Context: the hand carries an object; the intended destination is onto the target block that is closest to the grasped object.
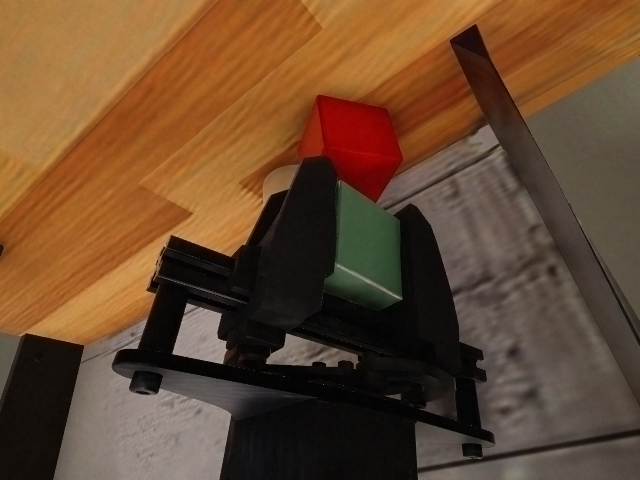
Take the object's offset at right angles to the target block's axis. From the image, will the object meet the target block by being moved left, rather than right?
No
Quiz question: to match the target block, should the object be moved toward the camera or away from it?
Away from it
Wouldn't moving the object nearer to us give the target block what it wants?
No
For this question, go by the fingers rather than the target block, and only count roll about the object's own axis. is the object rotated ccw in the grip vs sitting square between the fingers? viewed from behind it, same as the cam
no
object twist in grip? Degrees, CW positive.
+9°
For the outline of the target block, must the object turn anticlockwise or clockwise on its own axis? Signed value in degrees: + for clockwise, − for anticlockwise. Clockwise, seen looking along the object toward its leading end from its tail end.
-24
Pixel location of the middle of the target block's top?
[351, 182]
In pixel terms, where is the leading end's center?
[341, 221]
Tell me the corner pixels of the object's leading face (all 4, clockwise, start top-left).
[279, 220], [340, 178], [405, 223], [342, 254]
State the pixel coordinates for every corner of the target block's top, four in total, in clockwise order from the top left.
[325, 146], [405, 160], [372, 211], [302, 203]
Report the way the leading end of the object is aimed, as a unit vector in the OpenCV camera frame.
[0.07, -0.83, 0.56]
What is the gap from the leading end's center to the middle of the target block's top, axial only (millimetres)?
22.6 mm
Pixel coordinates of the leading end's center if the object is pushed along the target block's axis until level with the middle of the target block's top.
[332, 171]
